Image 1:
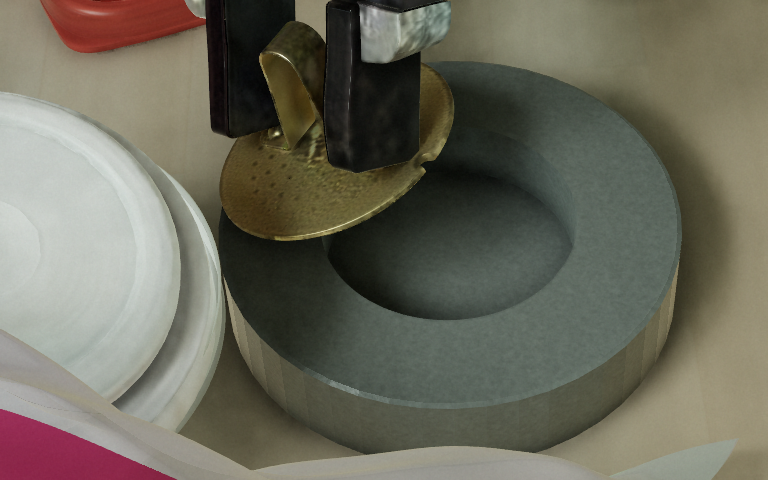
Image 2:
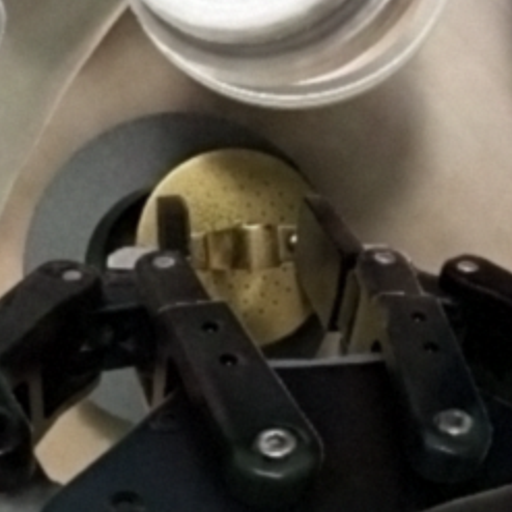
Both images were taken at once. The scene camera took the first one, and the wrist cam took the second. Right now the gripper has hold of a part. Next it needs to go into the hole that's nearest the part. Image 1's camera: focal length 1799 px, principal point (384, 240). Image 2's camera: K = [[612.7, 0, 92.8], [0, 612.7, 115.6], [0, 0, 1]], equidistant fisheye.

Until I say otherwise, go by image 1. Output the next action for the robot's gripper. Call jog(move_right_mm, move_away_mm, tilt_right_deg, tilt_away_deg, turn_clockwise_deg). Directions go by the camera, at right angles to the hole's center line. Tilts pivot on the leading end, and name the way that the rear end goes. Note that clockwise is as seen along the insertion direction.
jog(24.5, -9.0, 20, -7, 0)
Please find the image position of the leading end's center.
(337, 150)
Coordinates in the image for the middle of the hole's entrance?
(448, 218)
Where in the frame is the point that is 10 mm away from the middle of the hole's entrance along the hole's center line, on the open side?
(447, 189)
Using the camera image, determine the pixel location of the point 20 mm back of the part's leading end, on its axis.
(301, 86)
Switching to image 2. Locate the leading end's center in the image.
(236, 249)
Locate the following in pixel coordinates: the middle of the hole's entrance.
(169, 275)
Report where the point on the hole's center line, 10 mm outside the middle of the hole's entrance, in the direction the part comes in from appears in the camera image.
(161, 279)
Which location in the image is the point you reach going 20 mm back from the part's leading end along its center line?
(251, 242)
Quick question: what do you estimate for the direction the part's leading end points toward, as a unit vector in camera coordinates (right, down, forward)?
[0.04, 0.30, 0.95]
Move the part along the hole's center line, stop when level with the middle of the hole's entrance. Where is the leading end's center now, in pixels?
(244, 246)
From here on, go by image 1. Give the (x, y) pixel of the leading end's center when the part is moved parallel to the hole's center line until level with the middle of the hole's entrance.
(342, 197)
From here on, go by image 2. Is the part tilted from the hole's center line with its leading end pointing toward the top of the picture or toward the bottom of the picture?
Down
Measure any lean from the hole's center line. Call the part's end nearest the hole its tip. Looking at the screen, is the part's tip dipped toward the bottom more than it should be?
Yes
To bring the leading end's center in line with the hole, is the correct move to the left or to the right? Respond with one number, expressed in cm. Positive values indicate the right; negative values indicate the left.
-2.4
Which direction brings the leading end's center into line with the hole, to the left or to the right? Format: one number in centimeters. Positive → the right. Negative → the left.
-2.4
